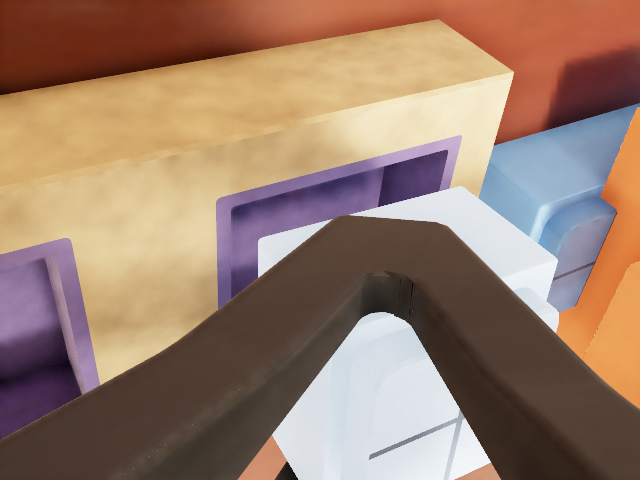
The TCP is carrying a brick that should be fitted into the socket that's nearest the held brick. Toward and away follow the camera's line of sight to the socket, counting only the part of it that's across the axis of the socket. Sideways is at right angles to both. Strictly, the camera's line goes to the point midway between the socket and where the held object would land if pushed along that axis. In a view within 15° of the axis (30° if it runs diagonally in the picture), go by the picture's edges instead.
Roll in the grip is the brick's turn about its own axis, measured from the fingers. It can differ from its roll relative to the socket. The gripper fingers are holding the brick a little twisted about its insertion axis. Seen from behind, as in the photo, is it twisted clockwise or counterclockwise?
Clockwise
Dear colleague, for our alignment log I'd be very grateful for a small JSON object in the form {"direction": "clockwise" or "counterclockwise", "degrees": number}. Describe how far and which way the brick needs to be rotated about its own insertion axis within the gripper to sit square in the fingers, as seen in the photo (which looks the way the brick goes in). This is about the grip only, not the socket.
{"direction": "counterclockwise", "degrees": 2}
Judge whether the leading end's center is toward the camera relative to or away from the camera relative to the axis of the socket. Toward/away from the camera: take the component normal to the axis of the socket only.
Toward
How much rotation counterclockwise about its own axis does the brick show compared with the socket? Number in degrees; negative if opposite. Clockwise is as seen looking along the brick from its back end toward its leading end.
-1
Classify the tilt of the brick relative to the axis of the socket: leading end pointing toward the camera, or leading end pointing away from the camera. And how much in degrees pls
Away, 6 degrees
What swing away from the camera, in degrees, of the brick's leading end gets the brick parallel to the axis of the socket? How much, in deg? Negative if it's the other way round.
-6
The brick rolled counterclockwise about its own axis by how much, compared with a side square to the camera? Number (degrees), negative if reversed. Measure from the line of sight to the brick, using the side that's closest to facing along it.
-34
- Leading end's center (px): (358,302)
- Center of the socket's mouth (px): (335,268)
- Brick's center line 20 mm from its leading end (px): (440,396)
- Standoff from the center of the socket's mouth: 8.6 mm
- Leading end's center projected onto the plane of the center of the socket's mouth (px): (328,264)
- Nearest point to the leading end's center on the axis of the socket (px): (365,305)
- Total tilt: 7 degrees
